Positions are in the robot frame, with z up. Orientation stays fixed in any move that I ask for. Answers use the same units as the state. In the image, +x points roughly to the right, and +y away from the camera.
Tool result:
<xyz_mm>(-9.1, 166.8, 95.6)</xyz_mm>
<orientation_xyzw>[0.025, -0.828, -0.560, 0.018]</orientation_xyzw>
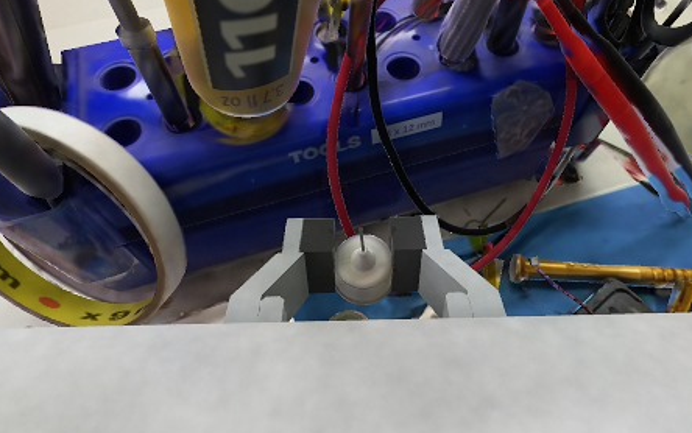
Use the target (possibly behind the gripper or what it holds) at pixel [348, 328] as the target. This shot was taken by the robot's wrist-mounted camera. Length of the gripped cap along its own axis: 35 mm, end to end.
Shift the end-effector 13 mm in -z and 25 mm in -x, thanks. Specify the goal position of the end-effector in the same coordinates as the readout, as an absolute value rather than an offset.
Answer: (-34.1, 166.8, 82.6)

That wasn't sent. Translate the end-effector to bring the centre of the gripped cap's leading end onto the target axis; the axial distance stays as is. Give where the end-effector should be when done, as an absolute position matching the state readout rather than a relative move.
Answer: (-14.4, 158.2, 95.6)

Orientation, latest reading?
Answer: [0.025, -0.828, -0.560, 0.018]
